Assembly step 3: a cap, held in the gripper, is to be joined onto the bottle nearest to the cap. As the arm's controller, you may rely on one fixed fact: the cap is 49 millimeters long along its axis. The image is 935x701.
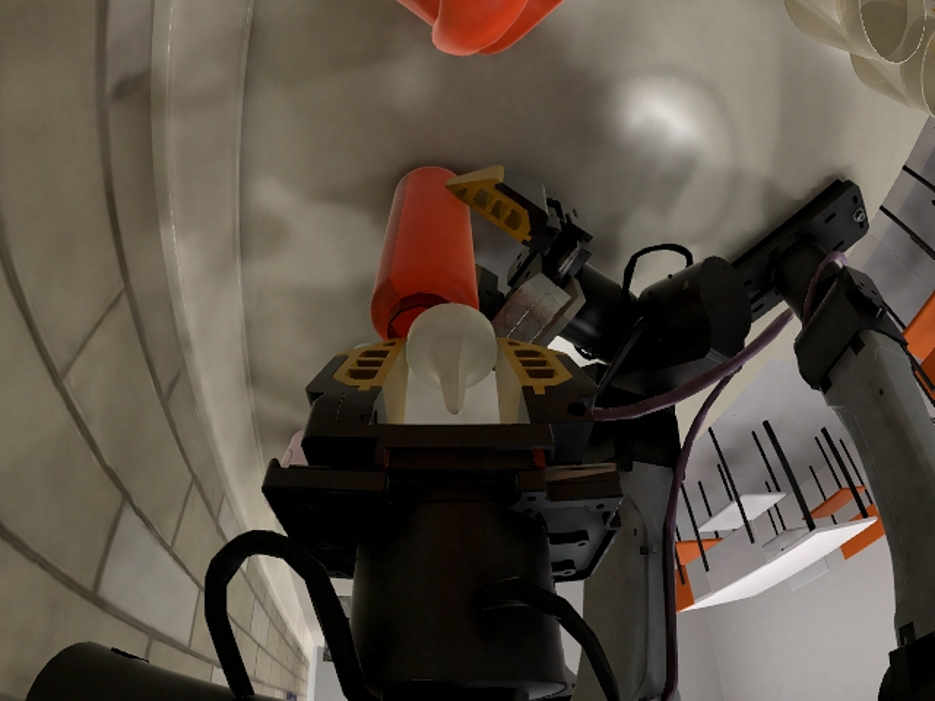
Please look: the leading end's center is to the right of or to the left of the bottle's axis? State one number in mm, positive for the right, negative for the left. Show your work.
Leading end at x=451, y=341, bottle at x=423, y=333
Gap along the axis ≈ 5.3 mm
Pushed straight on, it lands at x=451, y=333
Its miss has a component of 27.6 px to the right
Scale that way ≈ 2.14 px/mm
Offset = 27.6 / 2.14 = 12.9 mm
Answer: 12.9
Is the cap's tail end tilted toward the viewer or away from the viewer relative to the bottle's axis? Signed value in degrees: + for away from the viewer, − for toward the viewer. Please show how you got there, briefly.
Leading end at x=451, y=341
30 mm back along its center line: x=453, y=380
If it were straight, that would be at x=451, y=390
The difference has a component of 9.2 px toward the viewer
At about 1.63 px/mm, that's 9.2 / 1.63 = 5.6 mm
Its tail end leans asin(5.6 / 30) = 11° that way, so its leading end points away from the viewer
Answer: -11
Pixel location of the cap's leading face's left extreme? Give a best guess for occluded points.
x=407, y=340
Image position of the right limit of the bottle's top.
x=460, y=334
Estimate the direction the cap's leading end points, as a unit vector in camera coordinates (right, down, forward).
[-0.06, -0.55, 0.84]
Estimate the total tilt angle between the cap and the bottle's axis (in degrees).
11°
